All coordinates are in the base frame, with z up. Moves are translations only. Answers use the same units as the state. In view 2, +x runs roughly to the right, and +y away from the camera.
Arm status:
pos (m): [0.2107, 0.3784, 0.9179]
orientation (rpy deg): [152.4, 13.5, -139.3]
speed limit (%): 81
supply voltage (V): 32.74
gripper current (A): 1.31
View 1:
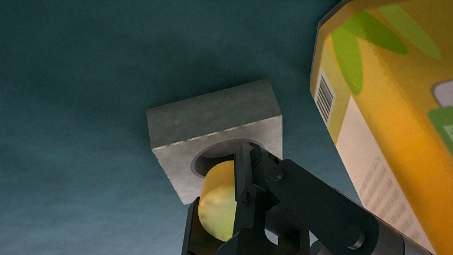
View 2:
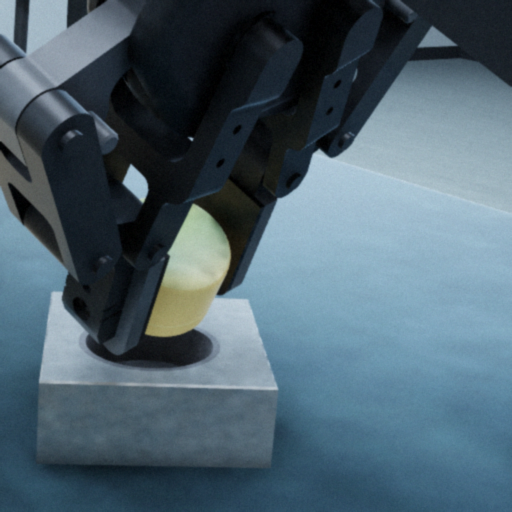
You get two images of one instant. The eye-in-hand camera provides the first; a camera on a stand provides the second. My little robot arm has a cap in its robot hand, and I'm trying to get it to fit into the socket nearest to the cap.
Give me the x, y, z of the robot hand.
[0.2107, 0.3784, 0.9179]
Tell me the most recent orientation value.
[152.4, 13.5, -139.3]
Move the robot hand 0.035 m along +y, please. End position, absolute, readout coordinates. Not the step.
[0.2107, 0.4134, 0.9179]
